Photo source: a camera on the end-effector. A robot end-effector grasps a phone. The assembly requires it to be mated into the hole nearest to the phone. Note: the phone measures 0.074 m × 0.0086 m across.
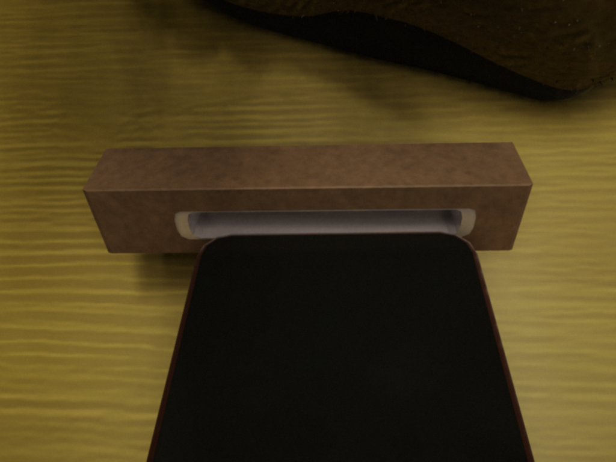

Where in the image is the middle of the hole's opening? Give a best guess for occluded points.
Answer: (323, 224)
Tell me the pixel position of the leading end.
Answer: (334, 240)
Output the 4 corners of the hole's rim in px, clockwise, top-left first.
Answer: (185, 212), (464, 209), (458, 235), (192, 238)
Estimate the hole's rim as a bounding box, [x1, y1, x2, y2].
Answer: [185, 209, 464, 238]
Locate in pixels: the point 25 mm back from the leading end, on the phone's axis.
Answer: (335, 314)
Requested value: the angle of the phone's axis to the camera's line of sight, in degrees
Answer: 46
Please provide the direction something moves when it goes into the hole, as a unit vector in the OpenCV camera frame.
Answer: [0.03, -0.67, 0.74]
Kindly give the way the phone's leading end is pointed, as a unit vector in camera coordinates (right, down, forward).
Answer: [0.03, -0.71, 0.70]
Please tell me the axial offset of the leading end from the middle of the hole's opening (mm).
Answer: 2
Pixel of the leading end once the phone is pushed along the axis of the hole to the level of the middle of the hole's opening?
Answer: (334, 234)
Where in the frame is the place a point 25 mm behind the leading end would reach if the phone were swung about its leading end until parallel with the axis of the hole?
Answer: (336, 311)
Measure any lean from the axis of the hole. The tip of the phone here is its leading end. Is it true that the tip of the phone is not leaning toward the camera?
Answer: No
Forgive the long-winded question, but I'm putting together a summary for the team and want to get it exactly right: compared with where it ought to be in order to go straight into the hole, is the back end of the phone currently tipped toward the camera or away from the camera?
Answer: Away
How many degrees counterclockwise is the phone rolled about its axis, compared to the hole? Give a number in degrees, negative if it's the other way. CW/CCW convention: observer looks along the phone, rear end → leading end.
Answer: 1
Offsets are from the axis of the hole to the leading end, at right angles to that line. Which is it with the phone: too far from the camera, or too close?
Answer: Too far from the camera, 4 mm.
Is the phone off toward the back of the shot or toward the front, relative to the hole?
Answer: Toward the back
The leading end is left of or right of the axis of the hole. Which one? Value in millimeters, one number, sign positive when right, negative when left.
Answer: 3
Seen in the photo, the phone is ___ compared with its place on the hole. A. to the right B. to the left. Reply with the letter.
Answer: A
